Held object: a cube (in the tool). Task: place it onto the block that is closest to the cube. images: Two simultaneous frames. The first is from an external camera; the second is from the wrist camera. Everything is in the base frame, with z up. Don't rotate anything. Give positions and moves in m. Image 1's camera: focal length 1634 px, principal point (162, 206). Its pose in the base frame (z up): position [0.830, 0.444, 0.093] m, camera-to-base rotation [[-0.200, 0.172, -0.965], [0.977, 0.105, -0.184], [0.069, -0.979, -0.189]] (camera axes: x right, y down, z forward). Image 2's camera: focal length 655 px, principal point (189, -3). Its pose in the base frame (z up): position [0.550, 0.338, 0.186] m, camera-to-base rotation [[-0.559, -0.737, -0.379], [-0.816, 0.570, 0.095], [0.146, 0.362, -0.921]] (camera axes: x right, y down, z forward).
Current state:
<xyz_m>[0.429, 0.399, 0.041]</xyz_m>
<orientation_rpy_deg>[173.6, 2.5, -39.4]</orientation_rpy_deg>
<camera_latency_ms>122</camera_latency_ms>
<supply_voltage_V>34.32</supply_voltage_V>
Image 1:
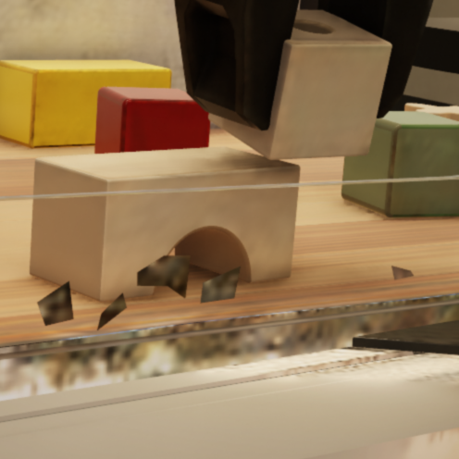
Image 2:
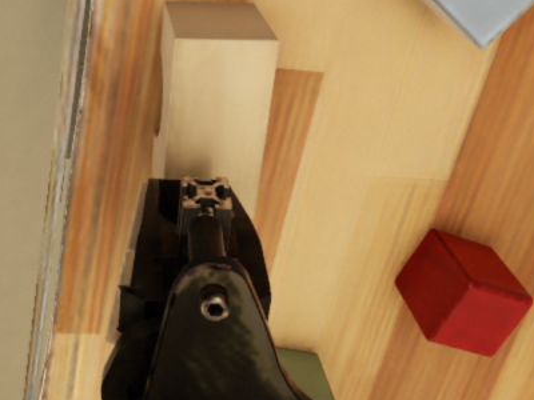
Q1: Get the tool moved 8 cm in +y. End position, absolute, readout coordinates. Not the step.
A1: [0.429, 0.479, 0.041]
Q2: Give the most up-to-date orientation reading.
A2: [173.6, 2.5, -39.4]
